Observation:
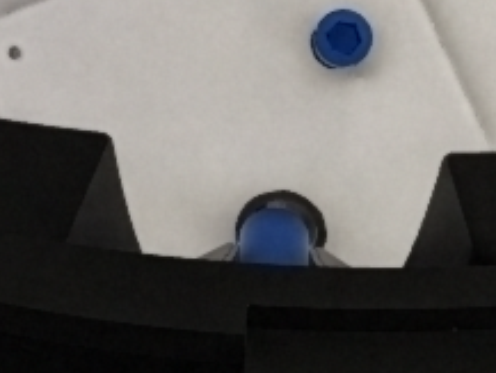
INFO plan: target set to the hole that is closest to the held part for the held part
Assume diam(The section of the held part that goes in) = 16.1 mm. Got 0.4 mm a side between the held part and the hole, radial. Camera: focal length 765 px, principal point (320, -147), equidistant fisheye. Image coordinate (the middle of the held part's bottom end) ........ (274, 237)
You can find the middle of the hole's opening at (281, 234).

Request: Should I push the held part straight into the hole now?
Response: No. Tilt the held part's rear end 12° toward the top of the picture, pivoting on its leading end. Shift the held part 1.6 mm to the right. Then slide it straight in.
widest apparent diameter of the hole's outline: 72 px
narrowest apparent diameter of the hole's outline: 67 px
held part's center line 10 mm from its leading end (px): (273, 253)
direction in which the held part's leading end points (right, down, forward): [-0.04, 0.12, 0.99]
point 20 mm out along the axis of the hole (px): (281, 248)
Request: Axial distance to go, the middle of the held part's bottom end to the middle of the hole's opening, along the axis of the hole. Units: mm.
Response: Hard to tell when looking along the axis: roughly 0 to 13 mm. A side view would settle it.
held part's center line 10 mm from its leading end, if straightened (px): (274, 244)
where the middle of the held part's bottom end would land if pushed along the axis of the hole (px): (274, 234)
